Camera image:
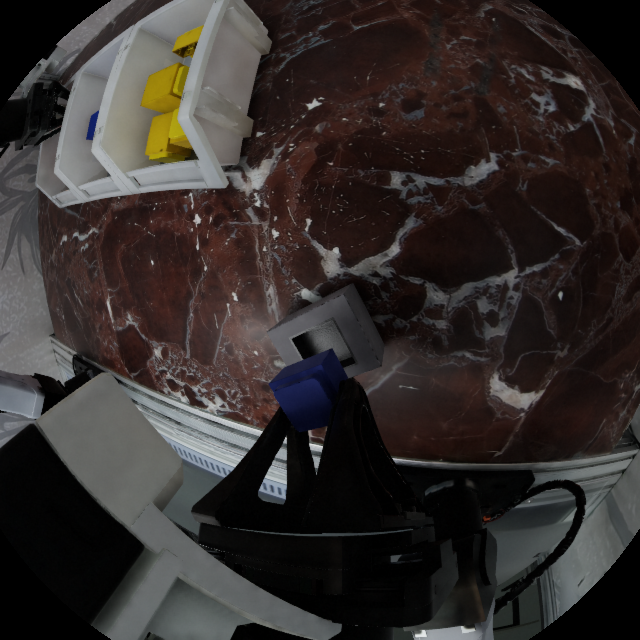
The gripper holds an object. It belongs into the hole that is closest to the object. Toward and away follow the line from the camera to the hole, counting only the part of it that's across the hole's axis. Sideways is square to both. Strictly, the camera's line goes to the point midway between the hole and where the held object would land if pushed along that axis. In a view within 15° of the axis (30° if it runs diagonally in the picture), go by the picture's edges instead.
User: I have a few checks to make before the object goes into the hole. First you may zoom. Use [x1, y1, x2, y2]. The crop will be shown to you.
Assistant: [250, 290, 400, 440]
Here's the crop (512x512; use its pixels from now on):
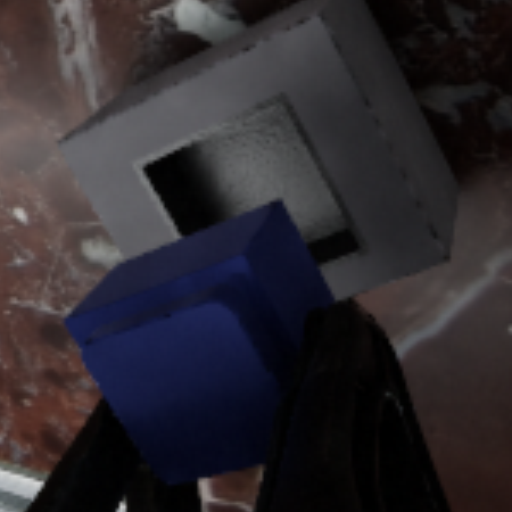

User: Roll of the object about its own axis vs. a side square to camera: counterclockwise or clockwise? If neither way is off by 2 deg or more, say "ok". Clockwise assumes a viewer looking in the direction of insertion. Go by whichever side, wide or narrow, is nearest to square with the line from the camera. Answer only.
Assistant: clockwise

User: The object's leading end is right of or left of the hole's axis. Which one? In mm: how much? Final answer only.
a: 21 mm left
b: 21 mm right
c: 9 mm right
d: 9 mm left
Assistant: c

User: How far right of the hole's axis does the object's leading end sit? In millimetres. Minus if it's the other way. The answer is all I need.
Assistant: +9

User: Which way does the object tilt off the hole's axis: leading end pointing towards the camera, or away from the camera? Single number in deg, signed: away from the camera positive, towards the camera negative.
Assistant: +1

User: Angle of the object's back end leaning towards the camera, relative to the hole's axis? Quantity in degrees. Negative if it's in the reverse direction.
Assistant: +1

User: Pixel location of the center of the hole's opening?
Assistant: (249, 208)

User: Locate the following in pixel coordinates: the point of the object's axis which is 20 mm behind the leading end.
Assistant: (200, 385)

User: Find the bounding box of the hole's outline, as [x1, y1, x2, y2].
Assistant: [140, 101, 361, 301]

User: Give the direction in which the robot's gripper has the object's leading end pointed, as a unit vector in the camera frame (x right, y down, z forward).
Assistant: [0.29, -0.28, 0.91]

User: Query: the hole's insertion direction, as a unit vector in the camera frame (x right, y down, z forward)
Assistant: [0.28, -0.31, 0.91]

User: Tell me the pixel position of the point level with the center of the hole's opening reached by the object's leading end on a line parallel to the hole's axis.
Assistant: (293, 219)

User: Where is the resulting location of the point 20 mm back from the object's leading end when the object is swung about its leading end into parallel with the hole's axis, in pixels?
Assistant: (202, 389)
